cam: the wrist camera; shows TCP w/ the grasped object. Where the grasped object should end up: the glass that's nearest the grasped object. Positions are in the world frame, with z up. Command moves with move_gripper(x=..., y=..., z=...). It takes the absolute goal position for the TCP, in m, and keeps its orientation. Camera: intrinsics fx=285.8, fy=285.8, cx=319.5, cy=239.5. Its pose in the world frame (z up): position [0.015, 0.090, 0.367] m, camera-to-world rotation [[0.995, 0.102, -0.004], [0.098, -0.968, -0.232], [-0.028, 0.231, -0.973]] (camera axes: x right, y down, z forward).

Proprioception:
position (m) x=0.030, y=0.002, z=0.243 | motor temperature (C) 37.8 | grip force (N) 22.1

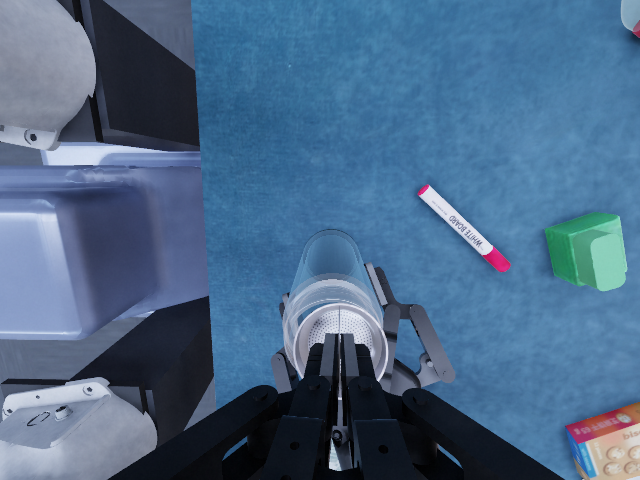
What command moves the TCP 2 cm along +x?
move_gripper(x=0.050, y=0.002, z=0.243)
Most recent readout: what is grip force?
22.1 N
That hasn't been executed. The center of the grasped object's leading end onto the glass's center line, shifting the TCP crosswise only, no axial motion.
move_gripper(x=0.027, y=-0.005, z=0.243)
